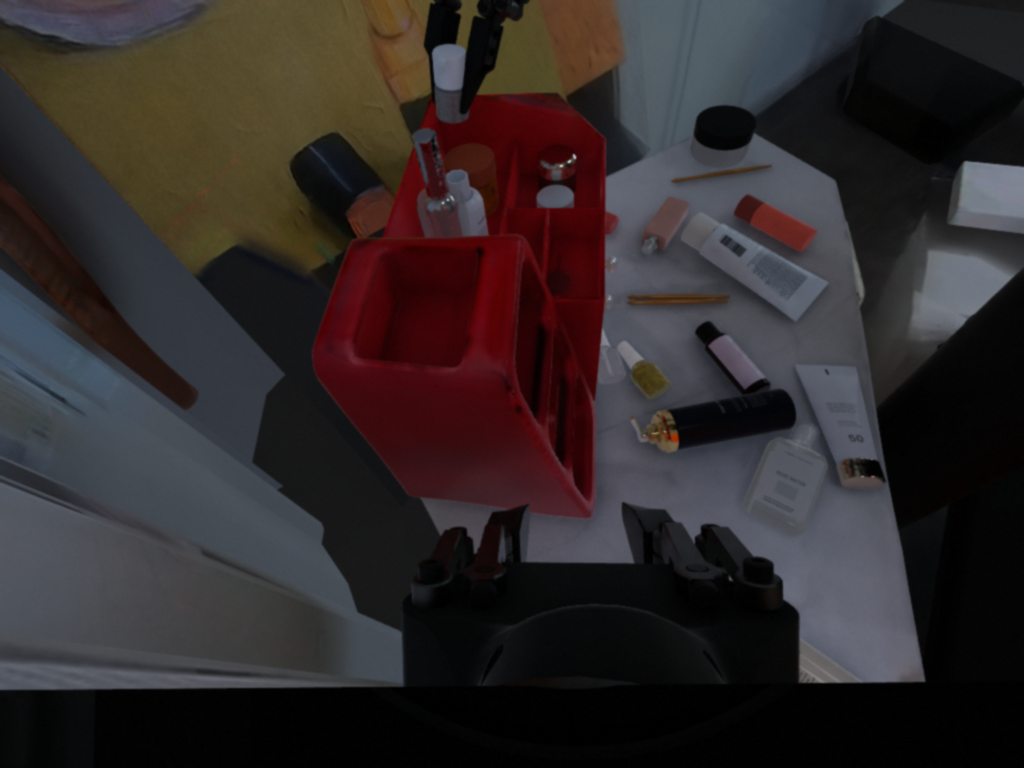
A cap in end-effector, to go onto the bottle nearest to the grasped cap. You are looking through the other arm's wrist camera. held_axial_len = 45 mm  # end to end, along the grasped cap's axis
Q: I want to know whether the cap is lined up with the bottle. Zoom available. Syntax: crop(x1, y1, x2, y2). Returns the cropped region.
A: crop(300, 0, 540, 240)
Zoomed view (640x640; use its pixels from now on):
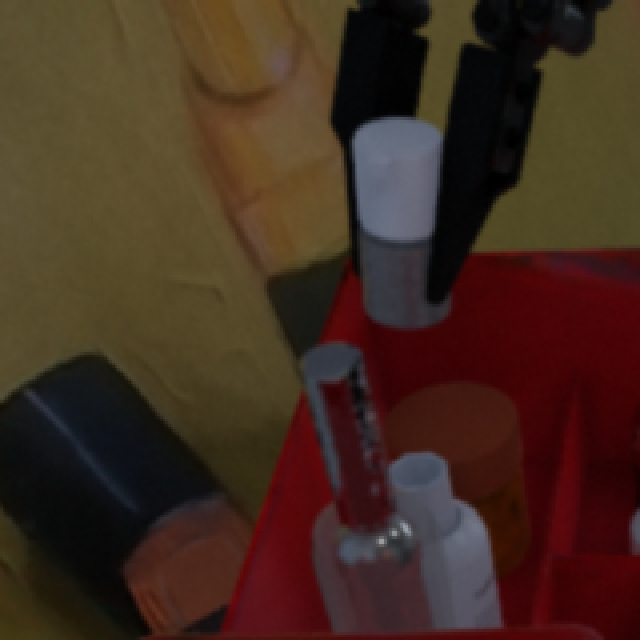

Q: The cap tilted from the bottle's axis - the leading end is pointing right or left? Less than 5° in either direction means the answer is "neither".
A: left

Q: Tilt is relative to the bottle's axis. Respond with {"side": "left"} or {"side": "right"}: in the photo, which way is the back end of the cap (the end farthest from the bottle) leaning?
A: {"side": "right"}

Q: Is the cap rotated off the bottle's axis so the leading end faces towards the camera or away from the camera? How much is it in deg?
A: towards, 1°

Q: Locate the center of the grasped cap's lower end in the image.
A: (408, 308)

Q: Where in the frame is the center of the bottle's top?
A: (416, 471)

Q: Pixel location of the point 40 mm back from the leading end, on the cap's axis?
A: (399, 155)

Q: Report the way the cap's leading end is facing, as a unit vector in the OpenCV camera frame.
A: [-0.04, 0.58, 0.82]

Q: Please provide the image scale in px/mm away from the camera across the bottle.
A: 1.9

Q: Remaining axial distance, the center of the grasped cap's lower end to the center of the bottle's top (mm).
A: 52 mm

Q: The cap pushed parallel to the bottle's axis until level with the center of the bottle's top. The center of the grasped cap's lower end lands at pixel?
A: (438, 466)

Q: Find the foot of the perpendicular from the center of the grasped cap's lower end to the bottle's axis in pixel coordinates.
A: (384, 313)

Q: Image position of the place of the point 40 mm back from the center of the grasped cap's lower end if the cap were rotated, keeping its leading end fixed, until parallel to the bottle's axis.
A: (379, 159)

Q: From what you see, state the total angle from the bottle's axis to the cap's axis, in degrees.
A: 8°
